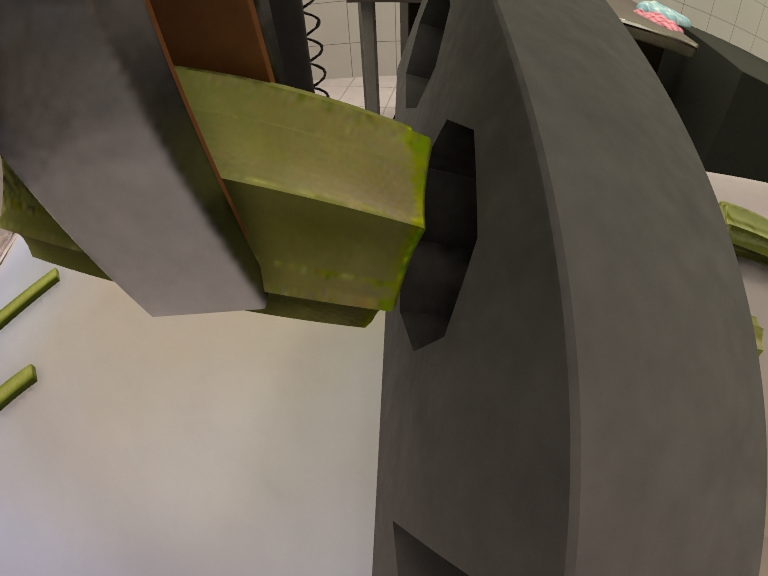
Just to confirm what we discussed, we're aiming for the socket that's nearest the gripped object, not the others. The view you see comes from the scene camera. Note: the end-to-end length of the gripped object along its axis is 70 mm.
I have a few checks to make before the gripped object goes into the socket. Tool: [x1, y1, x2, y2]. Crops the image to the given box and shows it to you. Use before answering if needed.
[200, 40, 610, 450]
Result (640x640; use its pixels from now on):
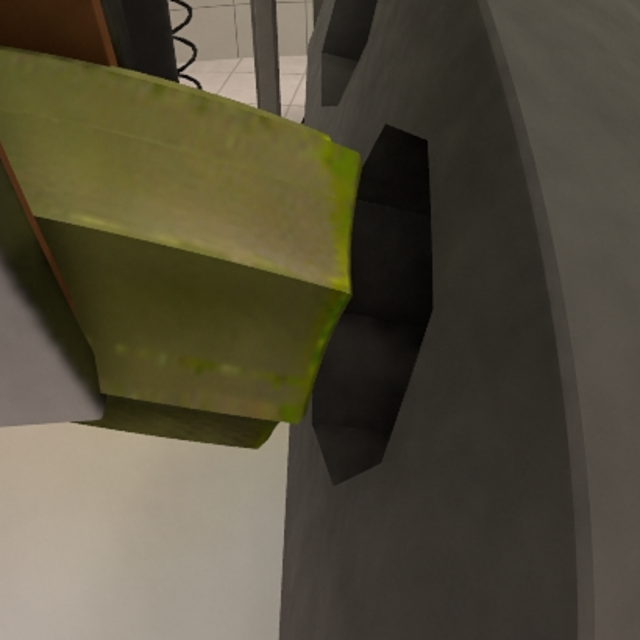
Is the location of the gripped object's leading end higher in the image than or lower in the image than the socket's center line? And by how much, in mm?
0.0 mm
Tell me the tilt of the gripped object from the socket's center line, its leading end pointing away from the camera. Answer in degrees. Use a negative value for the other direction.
5
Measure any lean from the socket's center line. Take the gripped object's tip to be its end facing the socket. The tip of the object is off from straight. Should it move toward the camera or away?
toward
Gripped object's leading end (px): (299, 289)
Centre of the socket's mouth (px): (359, 300)
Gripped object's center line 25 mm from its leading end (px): (96, 240)
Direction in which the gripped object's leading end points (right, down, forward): [0.94, 0.20, 0.29]
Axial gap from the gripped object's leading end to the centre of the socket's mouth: 7.7 mm
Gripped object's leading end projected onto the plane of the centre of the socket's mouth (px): (359, 300)
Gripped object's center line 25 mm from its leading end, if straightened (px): (94, 258)
